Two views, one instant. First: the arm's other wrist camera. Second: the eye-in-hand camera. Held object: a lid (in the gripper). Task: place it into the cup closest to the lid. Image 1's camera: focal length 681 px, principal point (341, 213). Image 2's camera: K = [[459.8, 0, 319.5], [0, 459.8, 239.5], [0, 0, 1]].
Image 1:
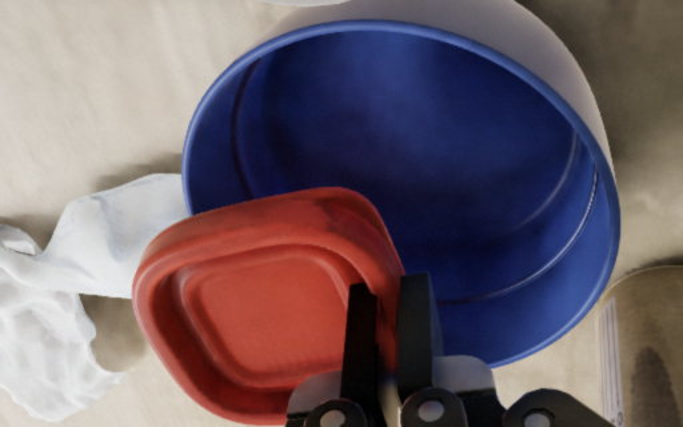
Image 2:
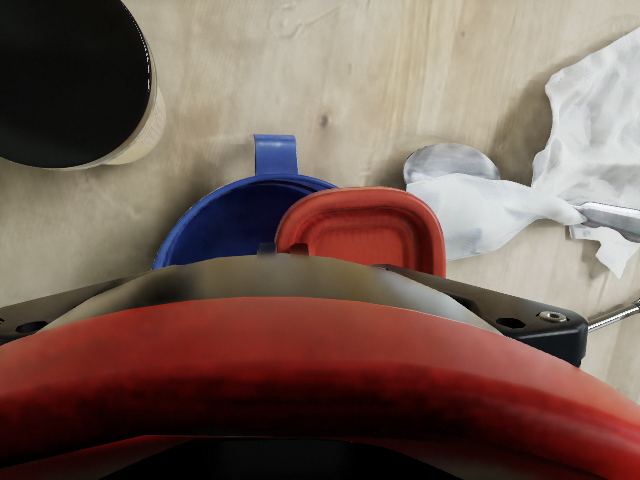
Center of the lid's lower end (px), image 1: (285, 304)
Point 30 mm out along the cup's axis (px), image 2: (298, 326)
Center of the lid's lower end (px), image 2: (354, 274)
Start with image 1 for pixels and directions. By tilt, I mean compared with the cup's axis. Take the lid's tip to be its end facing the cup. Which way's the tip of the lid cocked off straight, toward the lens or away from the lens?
Away
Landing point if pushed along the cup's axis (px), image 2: (345, 268)
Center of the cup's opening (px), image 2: (282, 303)
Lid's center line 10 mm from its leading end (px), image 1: (279, 332)
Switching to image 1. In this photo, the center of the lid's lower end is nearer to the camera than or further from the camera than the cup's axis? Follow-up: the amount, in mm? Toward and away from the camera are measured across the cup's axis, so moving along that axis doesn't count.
Further, 25.6 mm
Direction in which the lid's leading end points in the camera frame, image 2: [-0.08, -0.17, 0.98]
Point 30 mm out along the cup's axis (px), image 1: (355, 320)
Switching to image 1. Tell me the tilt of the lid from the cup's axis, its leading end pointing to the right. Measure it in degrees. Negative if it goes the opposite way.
-9
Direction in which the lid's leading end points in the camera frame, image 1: [0.07, -0.57, 0.82]
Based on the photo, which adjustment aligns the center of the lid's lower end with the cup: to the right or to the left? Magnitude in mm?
Right, 16.3 mm
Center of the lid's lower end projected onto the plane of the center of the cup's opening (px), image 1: (299, 274)
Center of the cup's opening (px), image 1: (384, 231)
